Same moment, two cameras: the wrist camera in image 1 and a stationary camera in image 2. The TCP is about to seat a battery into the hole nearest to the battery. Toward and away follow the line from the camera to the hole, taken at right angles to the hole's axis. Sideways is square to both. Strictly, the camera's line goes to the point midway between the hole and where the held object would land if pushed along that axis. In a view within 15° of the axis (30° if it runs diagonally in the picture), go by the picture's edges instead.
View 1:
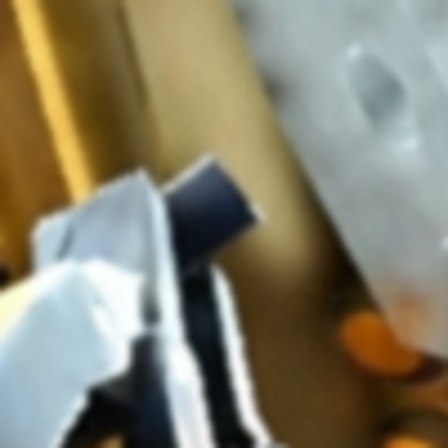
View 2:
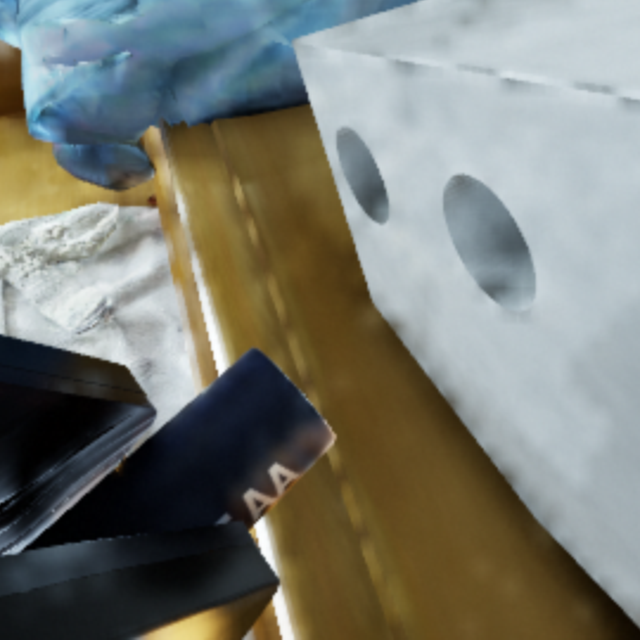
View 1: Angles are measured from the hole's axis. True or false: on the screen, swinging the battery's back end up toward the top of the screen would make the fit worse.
False

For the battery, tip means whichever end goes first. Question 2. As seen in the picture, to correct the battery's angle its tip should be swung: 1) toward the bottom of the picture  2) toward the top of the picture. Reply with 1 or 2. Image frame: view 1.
1

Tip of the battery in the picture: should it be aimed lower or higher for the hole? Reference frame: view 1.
lower

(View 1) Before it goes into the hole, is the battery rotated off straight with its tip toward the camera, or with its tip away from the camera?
It's rotated with its tip toward the camera.

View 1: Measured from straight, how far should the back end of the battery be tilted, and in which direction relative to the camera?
13.7°, toward the camera

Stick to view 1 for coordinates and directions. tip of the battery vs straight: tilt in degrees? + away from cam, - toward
-13.7°

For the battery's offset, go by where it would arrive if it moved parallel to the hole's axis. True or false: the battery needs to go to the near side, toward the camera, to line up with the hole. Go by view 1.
True
